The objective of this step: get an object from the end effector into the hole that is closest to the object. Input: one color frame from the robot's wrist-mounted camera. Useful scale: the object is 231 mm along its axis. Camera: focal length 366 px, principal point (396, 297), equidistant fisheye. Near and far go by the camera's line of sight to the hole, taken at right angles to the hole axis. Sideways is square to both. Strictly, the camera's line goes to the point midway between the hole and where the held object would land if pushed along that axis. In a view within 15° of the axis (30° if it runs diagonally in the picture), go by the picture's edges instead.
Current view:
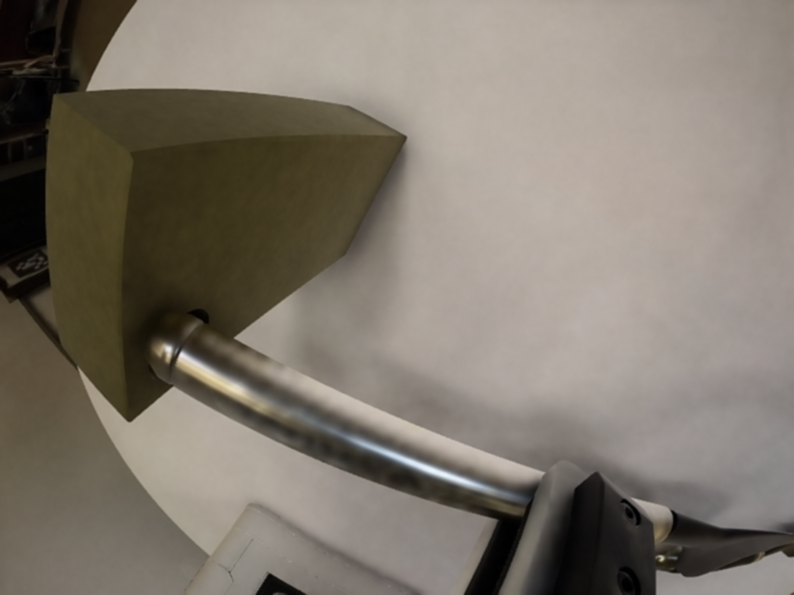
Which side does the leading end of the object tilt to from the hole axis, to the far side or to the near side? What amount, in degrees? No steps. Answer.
near side, 6 degrees
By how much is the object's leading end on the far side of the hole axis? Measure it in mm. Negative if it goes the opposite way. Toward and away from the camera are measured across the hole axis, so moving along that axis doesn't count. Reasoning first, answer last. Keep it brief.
Leading end at (155, 332), hole at (180, 345)
Gap along the axis ≈ 0.3 mm
Pushed straight in, it lands at (153, 331)
Its miss has a component of 29.2 px to the near side
Scale that way ≈ 2.72 px/mm
Offset = 29.2 / 2.72 = 10.7 mm
Answer: -10.7
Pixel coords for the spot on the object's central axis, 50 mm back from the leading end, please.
(442, 484)
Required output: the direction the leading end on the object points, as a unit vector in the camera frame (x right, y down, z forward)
[-0.87, -0.48, -0.11]
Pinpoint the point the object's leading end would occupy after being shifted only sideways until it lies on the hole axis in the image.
(181, 346)
